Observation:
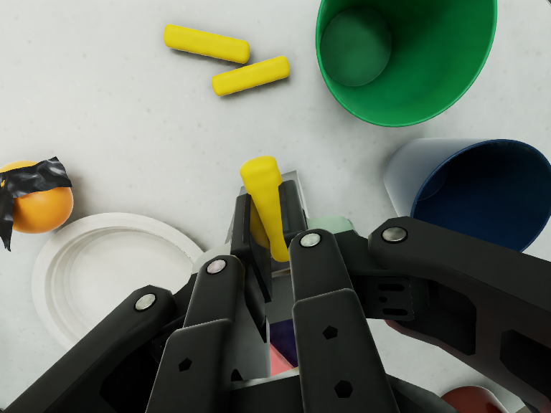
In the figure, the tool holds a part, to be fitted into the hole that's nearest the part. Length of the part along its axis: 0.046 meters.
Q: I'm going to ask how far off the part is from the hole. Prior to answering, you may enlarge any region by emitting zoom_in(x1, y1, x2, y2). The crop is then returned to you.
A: zoom_in(190, 140, 340, 290)
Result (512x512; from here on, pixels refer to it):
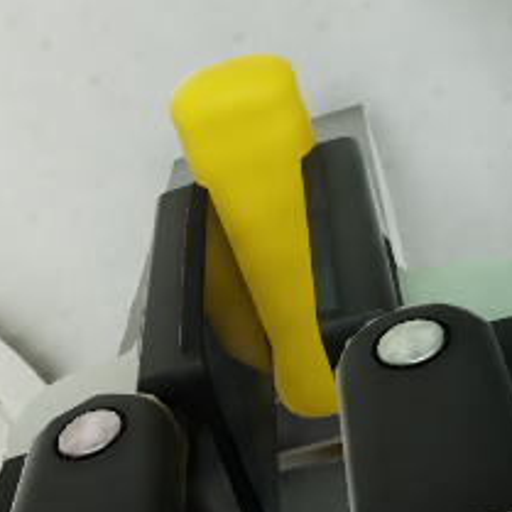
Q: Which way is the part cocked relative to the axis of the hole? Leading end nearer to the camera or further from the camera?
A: further
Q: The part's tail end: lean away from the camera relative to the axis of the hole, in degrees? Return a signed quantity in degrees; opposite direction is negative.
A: -8
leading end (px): (340, 398)
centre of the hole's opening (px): (305, 419)
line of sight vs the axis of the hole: 59°
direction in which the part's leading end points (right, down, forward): [0.28, 0.82, 0.50]
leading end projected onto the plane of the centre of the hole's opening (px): (343, 406)
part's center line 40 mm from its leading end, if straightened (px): (237, 98)
